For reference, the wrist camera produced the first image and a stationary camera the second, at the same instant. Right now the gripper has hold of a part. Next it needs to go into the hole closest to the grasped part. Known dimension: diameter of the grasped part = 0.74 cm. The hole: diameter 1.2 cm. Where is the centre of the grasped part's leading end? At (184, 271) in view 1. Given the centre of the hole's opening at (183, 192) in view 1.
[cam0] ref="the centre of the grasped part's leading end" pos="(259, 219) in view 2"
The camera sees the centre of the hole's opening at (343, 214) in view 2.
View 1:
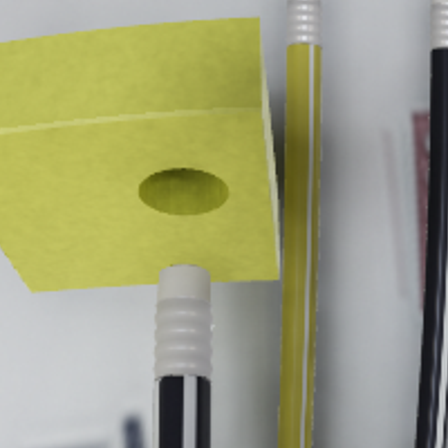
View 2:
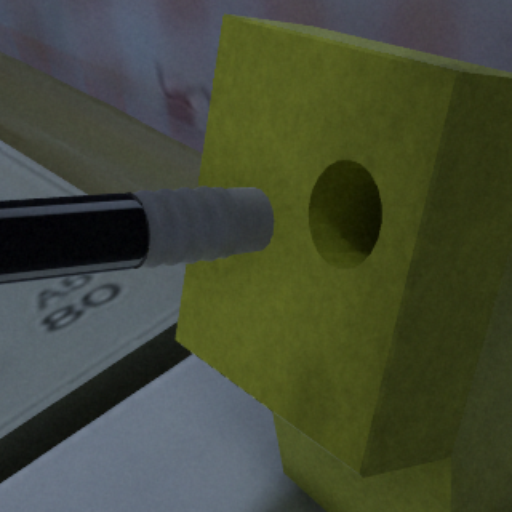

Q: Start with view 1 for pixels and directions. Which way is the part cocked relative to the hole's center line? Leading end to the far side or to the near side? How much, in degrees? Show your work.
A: Leading end at (184, 271)
10 mm back along its center line: (183, 343)
If it were straight, that would be at (182, 341)
The difference has a component of 2.0 px to the far side
At about 3.13 px/mm, that's 2.0 / 3.13 = 0.6 mm
Its tail end leans asin(0.6 / 10) = 3° that way, so its leading end points to the near side
=> 3 degrees to the near side
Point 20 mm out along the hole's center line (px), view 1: (180, 326)
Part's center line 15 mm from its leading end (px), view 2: (132, 230)
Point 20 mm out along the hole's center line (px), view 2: (193, 216)
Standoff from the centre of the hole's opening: 11.9 mm
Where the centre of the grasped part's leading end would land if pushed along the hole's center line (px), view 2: (344, 218)
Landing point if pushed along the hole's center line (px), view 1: (186, 193)
